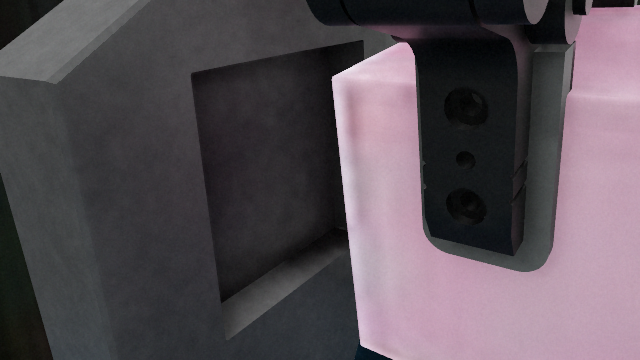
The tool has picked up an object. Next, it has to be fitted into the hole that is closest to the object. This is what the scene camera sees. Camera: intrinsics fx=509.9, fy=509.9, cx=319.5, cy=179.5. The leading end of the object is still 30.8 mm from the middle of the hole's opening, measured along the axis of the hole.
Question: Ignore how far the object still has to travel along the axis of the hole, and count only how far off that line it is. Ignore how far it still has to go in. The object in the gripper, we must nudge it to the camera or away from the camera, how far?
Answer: To the camera, 8 mm.

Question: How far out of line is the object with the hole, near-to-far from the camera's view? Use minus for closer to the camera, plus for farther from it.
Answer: +8 mm

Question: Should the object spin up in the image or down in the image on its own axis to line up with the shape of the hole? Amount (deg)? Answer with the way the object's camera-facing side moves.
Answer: up, 7 degrees

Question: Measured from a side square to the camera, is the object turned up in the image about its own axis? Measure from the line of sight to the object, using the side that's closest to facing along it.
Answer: no
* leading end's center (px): (416, 165)
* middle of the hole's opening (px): (301, 175)
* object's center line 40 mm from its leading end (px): (581, 193)
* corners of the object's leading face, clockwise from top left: (328, 76), (467, 6), (464, 213), (358, 346)
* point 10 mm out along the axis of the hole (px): (330, 181)
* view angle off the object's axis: 66 degrees
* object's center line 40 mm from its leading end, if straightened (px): (581, 192)
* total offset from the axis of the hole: 12 mm
